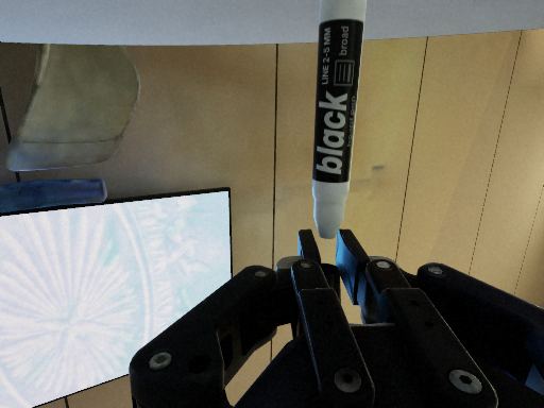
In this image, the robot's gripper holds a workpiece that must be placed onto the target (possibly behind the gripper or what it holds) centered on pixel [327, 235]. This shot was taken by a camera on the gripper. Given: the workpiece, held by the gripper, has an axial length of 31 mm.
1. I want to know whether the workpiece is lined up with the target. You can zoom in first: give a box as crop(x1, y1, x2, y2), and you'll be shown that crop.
crop(280, 200, 390, 310)
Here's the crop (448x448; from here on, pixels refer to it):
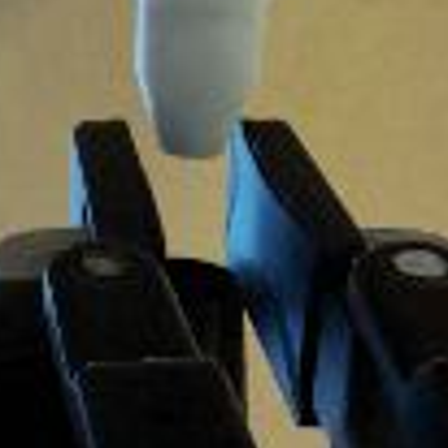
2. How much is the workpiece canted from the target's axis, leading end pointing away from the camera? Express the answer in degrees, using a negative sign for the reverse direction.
5
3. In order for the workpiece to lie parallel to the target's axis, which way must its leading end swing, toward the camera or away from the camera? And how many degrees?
5° toward
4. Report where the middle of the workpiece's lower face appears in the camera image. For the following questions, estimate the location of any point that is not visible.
(182, 278)
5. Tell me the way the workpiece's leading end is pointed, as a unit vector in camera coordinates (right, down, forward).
[0.02, -0.98, -0.19]
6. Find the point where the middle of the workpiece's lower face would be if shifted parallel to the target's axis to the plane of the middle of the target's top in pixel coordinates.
(191, 138)
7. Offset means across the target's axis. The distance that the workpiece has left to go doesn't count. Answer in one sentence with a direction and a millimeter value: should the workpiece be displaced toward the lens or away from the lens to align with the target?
It should be displaced 3 mm toward the lens.
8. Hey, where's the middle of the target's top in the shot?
(191, 146)
